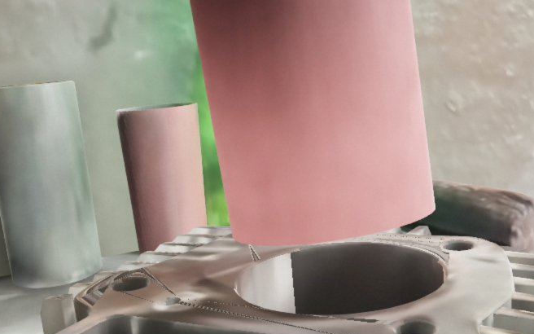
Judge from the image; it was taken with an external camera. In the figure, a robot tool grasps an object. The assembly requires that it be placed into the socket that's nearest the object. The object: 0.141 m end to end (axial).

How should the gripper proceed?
Swing the object's back end 4° right and 4° to the near side, pivoting on its leading end. Shift the object 1 mm right and 1 mm to the near side. Then guide it straight in.
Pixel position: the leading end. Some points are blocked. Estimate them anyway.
(332, 219)
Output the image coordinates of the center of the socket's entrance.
(339, 272)
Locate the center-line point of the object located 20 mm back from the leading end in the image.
(319, 132)
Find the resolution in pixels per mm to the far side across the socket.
1.4
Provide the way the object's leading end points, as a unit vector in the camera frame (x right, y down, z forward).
[0.16, 0.98, 0.13]
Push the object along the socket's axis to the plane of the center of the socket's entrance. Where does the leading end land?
(336, 271)
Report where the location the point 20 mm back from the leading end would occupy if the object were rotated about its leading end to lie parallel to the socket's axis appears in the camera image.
(326, 132)
